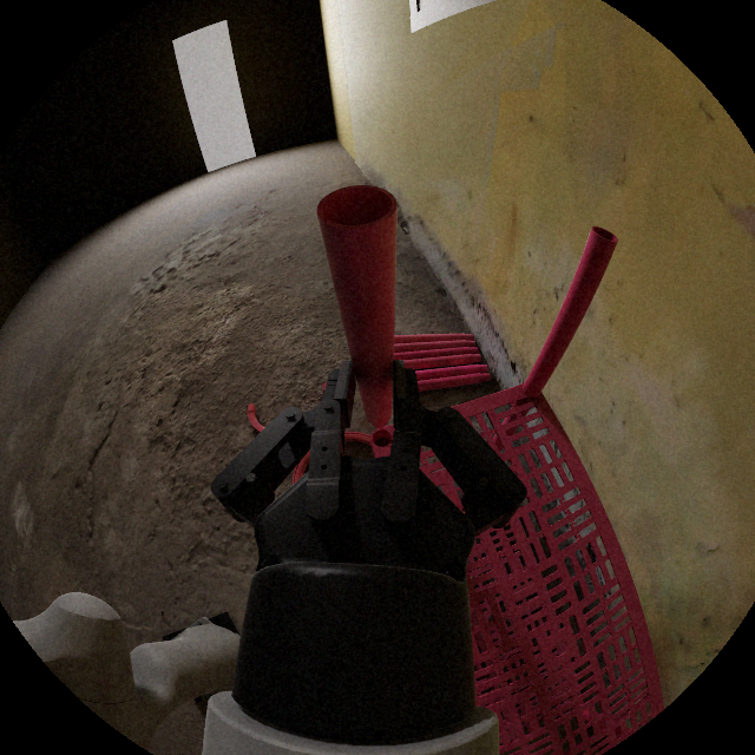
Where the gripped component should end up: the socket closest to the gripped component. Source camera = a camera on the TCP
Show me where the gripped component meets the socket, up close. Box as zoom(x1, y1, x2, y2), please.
zoom(340, 340, 460, 460)
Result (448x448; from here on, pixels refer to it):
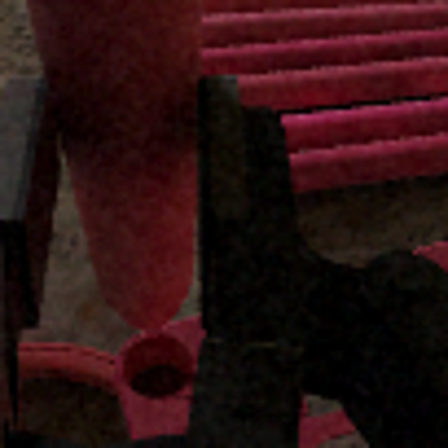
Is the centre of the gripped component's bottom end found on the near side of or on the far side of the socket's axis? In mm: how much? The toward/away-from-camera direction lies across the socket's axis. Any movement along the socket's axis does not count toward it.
far side, 5.1 mm
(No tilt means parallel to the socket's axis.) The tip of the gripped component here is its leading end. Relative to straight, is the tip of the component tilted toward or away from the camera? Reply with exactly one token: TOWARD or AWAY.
AWAY
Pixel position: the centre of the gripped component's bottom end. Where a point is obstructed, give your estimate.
[147, 298]
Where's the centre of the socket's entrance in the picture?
[157, 366]
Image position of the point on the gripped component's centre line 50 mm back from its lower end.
[141, 242]
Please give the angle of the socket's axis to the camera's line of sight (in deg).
25°
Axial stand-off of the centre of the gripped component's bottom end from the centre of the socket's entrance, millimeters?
Unclear from this far: about 10 to 45 mm. A closer look would settle it.
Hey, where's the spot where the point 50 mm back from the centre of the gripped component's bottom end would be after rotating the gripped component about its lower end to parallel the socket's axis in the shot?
[133, 199]
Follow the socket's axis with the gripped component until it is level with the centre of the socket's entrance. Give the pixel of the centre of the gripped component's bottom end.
[154, 351]
